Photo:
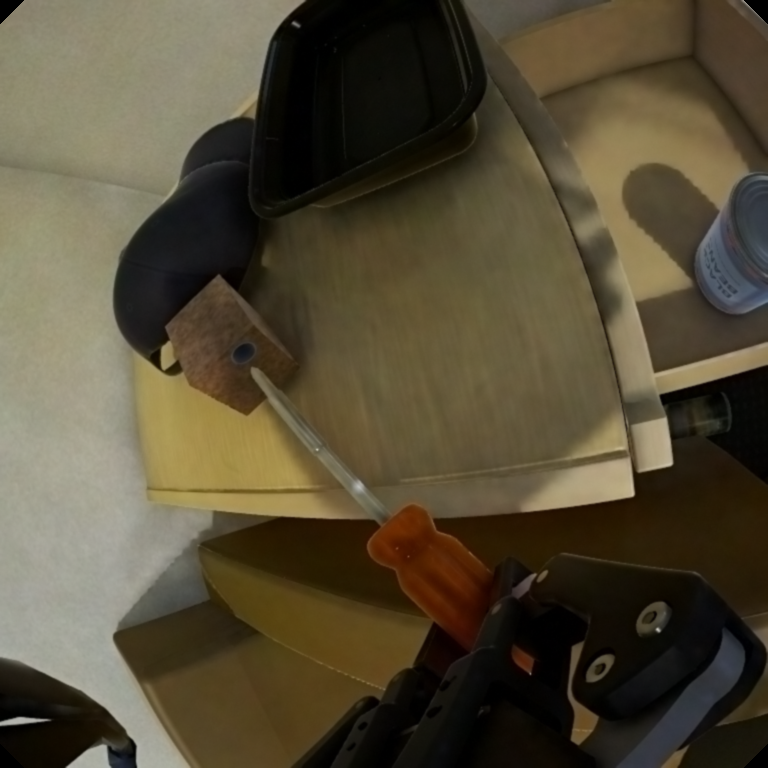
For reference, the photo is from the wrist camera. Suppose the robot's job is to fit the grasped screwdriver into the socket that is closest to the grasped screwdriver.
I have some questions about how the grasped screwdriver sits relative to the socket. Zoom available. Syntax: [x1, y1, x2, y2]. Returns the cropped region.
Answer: [190, 290, 300, 400]
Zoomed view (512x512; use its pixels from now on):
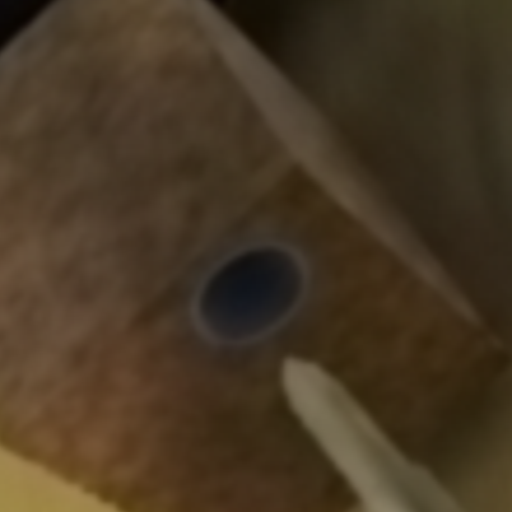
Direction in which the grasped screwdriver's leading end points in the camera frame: [-0.68, -0.63, 0.37]
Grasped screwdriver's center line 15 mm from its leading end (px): (360,450)
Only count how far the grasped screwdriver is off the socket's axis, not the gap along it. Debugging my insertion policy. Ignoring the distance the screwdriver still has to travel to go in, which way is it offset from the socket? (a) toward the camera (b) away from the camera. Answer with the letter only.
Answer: a
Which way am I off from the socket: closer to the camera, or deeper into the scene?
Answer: Closer to the camera.
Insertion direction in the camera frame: [-0.62, -0.67, 0.42]
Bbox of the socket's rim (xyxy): [198, 248, 302, 339]
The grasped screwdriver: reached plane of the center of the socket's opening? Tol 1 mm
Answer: No
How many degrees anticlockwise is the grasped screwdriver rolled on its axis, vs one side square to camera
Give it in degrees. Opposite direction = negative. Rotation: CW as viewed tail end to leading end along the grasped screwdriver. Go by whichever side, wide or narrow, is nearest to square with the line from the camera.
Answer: +24
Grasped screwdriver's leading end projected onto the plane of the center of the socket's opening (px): (231,270)
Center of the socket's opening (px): (251,294)
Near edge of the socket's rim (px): (230,260)
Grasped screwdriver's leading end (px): (288,361)
